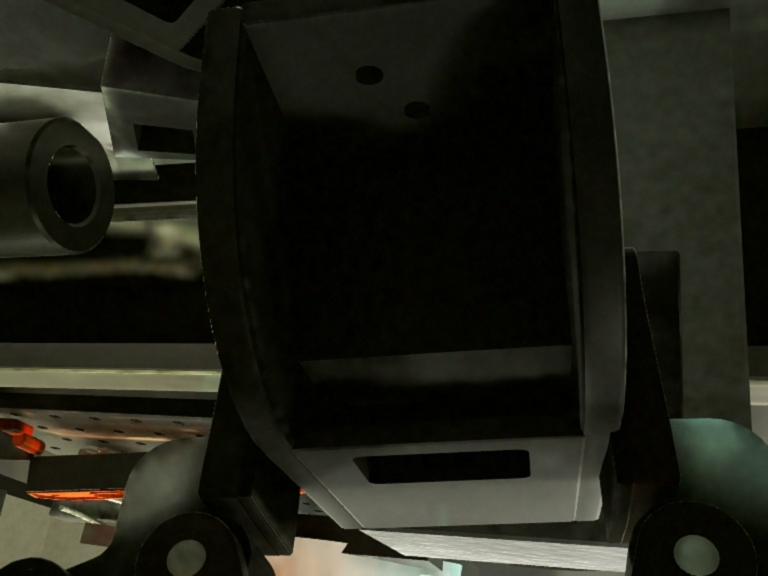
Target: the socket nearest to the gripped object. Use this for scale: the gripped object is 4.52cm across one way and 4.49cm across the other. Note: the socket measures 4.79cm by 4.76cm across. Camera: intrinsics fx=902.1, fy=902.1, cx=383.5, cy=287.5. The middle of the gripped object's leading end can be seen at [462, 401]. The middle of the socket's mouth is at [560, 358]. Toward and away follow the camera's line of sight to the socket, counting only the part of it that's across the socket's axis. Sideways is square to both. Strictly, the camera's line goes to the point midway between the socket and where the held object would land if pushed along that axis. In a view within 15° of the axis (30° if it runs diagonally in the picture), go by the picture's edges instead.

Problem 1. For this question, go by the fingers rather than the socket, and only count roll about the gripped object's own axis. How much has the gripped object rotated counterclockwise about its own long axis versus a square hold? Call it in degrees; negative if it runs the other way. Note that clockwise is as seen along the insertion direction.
1

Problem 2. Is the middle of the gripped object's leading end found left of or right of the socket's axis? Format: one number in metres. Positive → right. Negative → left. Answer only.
-0.021

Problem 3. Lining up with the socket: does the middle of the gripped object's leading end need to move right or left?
right
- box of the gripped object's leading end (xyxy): [341, 282, 600, 530]
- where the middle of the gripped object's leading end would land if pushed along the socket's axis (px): [483, 431]

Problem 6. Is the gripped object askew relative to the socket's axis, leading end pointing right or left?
left

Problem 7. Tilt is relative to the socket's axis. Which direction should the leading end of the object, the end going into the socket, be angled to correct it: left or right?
right
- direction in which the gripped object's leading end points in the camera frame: [0.16, 0.43, 0.89]

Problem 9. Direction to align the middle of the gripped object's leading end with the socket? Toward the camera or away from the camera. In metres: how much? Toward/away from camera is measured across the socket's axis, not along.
0.007 m away

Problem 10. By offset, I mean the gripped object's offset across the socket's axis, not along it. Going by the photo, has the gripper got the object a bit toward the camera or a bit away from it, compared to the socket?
A bit toward the camera, 7 mm.

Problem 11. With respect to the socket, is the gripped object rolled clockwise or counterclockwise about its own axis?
counterclockwise

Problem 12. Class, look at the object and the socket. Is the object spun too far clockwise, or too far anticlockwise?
anticlockwise
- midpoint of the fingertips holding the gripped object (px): [442, 277]
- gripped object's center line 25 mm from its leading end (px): [449, 351]
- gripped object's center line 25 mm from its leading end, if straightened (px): [430, 355]
